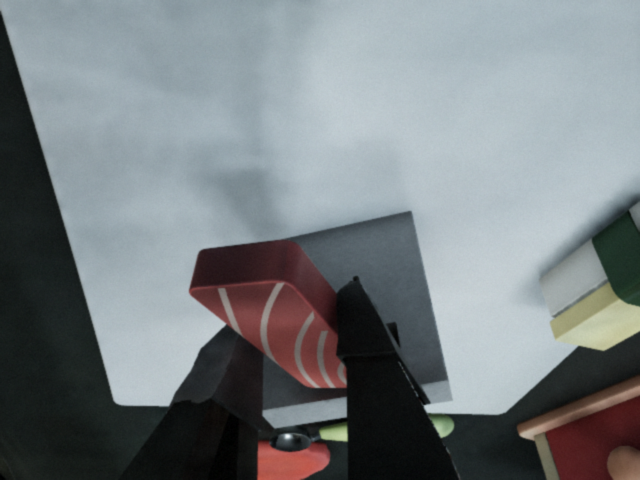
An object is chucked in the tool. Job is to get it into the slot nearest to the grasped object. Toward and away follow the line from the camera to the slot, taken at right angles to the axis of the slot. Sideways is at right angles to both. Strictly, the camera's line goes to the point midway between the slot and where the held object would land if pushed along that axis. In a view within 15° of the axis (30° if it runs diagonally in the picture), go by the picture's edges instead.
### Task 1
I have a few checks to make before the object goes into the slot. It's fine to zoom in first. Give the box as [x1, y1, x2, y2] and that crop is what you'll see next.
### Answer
[210, 150, 540, 480]
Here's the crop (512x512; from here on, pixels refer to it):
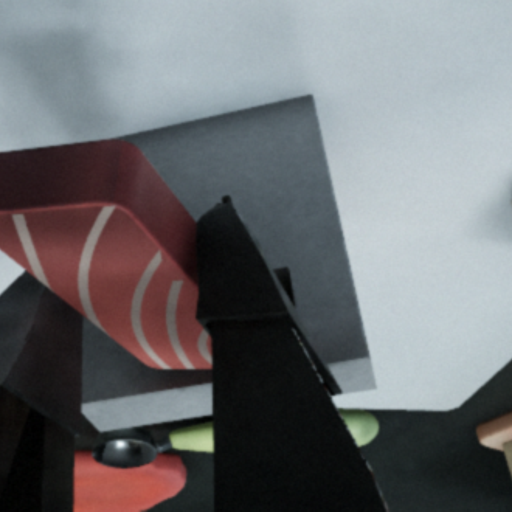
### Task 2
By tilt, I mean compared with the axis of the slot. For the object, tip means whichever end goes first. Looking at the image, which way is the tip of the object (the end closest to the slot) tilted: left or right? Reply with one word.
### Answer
right
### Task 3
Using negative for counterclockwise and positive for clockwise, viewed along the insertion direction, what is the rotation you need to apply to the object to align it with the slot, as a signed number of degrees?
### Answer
-11°
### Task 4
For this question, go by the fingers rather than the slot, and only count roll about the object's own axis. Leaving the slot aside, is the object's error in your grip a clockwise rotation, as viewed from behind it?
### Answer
Yes
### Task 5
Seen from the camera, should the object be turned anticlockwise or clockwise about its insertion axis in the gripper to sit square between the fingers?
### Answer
Anticlockwise
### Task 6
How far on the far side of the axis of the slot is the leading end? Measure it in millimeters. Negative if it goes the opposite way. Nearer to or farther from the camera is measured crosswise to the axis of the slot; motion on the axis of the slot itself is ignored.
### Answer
-9.8
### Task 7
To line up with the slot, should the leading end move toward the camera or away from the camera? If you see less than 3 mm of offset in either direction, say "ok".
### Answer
Away
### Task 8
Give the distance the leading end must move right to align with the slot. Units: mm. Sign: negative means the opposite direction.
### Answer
8.1
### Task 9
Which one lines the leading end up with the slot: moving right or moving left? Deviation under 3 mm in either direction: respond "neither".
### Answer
Right
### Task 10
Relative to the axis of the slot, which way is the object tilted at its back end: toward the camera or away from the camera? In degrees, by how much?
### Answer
Toward, 3 degrees
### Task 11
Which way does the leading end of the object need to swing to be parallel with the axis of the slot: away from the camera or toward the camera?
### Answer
Toward
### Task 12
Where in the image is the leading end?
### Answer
(211, 345)
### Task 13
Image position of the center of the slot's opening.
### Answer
(230, 301)
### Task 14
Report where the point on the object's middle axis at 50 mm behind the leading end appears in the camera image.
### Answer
(114, 248)
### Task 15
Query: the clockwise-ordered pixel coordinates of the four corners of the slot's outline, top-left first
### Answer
(169, 288), (288, 266), (296, 316), (172, 337)
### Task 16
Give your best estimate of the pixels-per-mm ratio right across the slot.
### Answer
4.4
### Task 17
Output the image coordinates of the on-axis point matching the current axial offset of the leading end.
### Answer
(226, 292)
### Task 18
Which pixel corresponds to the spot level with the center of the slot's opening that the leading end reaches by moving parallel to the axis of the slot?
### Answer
(216, 354)
